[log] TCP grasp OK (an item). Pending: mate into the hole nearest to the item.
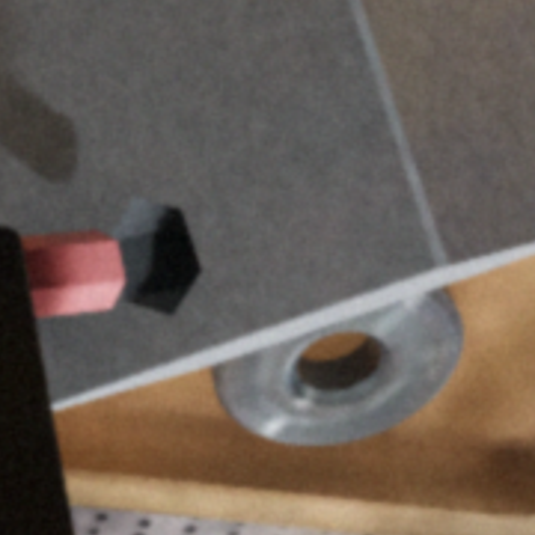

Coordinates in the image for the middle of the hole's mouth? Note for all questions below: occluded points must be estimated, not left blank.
[153, 256]
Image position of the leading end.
[103, 269]
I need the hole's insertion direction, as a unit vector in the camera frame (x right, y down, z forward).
[0.76, -0.19, 0.62]
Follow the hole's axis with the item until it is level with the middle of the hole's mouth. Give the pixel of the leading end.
[185, 249]
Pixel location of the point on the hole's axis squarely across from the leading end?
[71, 275]
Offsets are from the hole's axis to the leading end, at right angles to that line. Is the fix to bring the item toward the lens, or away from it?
Away from the lens, 4.6 mm.
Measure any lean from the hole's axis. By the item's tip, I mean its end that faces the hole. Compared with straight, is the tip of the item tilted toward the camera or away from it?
The tip is tilted 10.2° toward the camera.
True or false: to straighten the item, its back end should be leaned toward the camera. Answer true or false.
true
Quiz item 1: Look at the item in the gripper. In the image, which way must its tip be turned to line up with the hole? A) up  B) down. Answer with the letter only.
A
